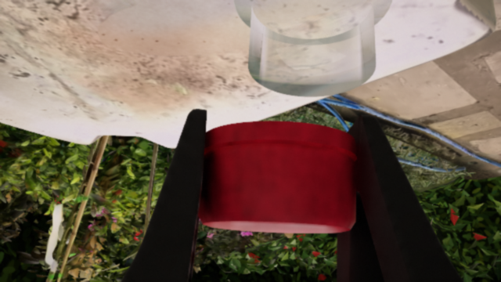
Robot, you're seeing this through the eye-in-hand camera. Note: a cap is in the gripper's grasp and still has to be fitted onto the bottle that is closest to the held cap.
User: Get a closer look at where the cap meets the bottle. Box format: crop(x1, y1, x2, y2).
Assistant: crop(120, 0, 400, 280)
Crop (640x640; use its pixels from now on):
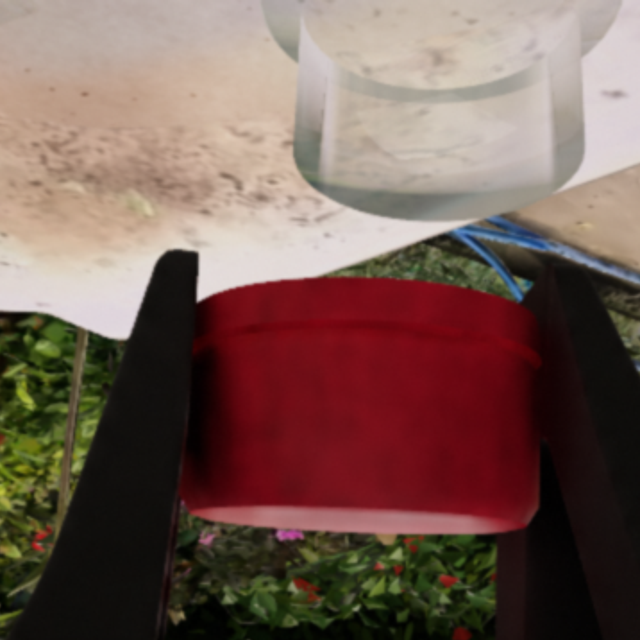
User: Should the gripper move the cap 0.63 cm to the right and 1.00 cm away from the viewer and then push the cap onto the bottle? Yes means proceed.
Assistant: No. That move goes the wrong way. Tilt the cap's rear end 6.8° toward the viewer, pivoting on its leading end. Move the cap 0.63 cm to the right and 1.00 cm toward the viewer. Then push it straight on.
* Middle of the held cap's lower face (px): (362, 325)
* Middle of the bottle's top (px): (437, 158)
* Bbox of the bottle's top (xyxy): [292, 77, 585, 221]
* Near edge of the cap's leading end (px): (357, 276)
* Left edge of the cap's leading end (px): (191, 321)
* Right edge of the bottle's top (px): (585, 159)
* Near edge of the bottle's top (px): (444, 76)
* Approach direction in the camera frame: [0.05, -0.93, 0.35]
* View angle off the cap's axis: 76.2°
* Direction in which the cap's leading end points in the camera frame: [0.04, -0.97, 0.24]
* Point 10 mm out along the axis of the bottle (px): (436, 264)
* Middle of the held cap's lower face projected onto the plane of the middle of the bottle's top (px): (366, 209)
